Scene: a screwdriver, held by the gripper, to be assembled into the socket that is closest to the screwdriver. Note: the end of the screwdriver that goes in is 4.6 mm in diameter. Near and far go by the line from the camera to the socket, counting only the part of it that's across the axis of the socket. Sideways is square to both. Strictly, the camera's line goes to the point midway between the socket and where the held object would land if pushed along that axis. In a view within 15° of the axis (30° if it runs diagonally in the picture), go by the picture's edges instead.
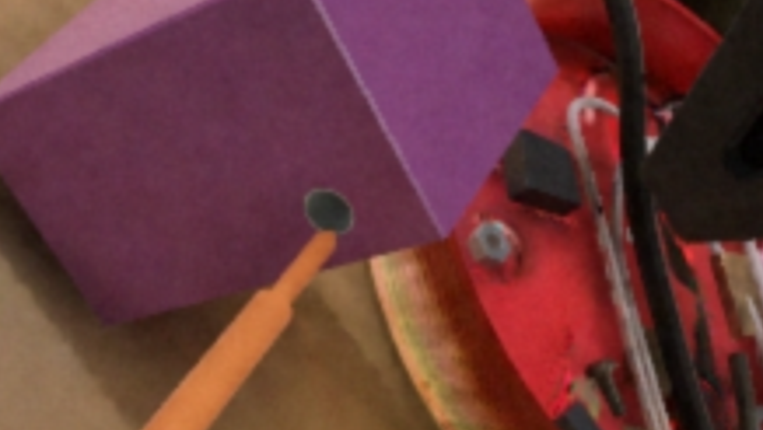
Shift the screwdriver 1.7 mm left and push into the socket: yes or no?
No. Swing the screwdriver's rear end 3° to the far side, pivoting on its leading end. Then make that move, and push it straight in.
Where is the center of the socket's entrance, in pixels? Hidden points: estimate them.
[328, 212]
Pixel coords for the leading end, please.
[332, 232]
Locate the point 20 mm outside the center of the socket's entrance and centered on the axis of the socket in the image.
[245, 318]
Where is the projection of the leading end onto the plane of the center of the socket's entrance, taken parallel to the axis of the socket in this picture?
[341, 221]
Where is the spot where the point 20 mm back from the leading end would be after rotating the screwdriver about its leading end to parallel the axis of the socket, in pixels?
[248, 342]
